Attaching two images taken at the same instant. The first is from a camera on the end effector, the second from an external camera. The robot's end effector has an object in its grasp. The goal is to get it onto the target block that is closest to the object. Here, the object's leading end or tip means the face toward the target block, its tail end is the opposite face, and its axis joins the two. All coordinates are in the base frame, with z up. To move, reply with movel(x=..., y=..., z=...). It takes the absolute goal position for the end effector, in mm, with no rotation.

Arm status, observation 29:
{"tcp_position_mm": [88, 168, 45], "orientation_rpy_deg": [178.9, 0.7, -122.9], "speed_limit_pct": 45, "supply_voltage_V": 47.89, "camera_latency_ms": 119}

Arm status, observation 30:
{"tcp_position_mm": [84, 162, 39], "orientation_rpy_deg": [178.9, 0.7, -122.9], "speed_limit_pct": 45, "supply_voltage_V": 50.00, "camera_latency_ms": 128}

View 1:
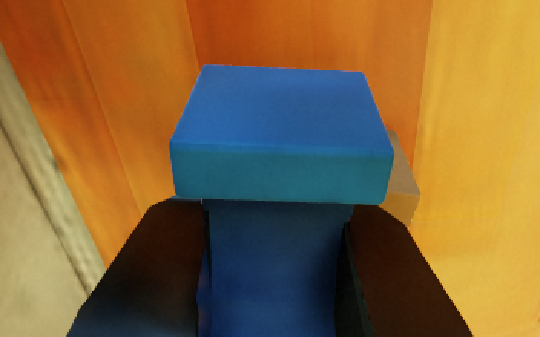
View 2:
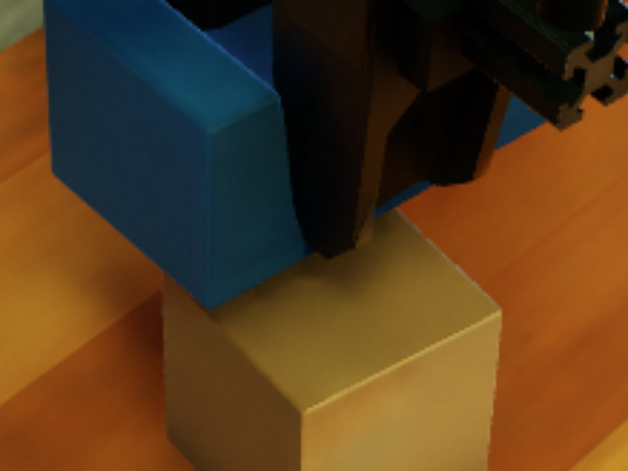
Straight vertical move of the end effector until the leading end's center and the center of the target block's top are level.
movel(x=84, y=162, z=36)
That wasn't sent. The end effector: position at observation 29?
[88, 168, 45]
